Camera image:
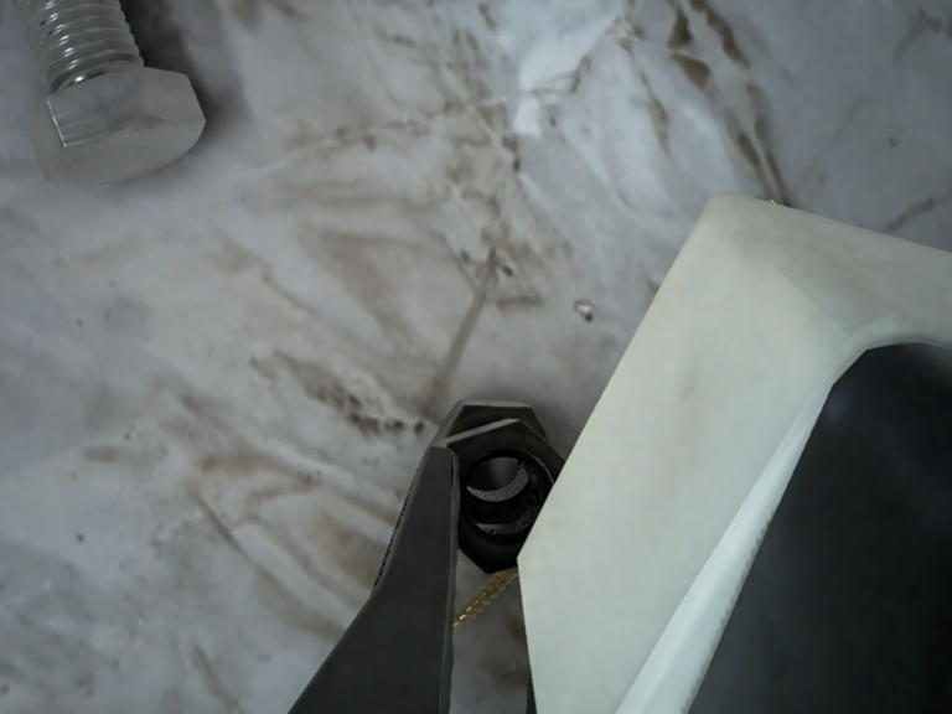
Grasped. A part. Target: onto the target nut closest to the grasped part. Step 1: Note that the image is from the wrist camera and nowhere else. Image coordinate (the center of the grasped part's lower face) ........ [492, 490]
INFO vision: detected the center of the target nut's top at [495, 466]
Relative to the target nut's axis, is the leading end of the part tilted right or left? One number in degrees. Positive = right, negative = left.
-2
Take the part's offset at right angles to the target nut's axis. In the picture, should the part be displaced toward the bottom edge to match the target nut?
No
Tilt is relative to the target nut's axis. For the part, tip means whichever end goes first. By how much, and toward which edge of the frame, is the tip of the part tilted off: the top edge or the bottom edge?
5° toward the bottom edge
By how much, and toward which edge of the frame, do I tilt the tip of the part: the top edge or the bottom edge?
5° toward the top edge
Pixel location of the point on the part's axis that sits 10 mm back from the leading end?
[503, 496]
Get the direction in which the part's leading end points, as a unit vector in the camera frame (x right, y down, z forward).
[-0.15, 0.04, 0.99]
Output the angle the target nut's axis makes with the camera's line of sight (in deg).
12
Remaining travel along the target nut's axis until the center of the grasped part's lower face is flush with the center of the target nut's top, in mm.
Hard to tell from nearly end-on: about 3 to 22 mm. A look from the side would settle it.
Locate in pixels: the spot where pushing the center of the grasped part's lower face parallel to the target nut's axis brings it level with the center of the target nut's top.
[483, 479]
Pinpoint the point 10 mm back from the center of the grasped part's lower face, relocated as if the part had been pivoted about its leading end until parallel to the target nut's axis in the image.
[502, 501]
